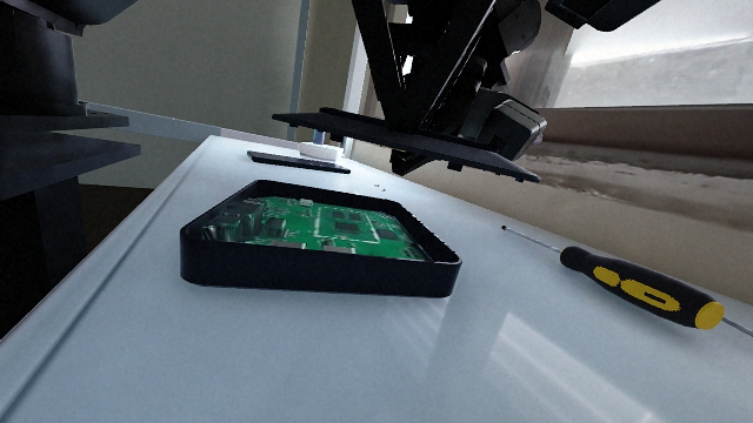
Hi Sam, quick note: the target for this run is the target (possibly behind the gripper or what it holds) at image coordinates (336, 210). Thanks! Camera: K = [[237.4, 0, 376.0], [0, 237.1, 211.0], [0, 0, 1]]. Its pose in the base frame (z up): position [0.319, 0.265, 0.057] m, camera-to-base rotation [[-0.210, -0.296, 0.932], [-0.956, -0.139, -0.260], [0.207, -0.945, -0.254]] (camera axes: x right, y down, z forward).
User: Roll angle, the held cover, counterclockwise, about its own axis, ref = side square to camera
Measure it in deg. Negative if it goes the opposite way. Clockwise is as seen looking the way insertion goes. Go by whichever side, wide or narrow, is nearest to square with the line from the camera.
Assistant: -4
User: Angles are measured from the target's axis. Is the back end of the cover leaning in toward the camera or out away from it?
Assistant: toward
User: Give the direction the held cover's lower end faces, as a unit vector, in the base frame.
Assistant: [0.03, 0.01, -1.00]
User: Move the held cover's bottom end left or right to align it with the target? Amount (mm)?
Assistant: 32.1 mm left
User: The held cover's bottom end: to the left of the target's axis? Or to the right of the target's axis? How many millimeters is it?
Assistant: 32.1 mm right
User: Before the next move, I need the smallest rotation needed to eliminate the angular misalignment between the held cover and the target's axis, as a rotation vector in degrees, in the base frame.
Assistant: [-1, 2, 0]
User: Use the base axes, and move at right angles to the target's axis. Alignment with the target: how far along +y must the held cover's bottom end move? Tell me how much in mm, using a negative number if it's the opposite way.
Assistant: +33.1
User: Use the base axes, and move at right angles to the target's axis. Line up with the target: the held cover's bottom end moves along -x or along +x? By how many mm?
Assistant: Can't tell exactly from this view: somewhere between 6.0 mm -x and 4.0 mm +x. I'd look again from closer, or from another side.
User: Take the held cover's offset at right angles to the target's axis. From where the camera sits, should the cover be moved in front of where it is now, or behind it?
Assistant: in front
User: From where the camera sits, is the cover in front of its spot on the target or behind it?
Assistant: behind
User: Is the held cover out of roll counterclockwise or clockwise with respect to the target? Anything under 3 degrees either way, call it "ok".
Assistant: clockwise
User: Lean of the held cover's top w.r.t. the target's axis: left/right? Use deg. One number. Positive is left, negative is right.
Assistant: -1
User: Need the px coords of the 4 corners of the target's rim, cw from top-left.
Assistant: (172, 236), (259, 178), (396, 200), (468, 264)
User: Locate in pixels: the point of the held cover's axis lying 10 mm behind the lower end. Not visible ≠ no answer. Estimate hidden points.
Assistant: (408, 136)
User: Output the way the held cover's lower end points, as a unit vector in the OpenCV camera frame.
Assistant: [-0.22, 0.93, 0.28]
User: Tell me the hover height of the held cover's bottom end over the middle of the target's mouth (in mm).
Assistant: 39.2
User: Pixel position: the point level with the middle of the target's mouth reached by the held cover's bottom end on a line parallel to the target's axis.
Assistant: (389, 217)
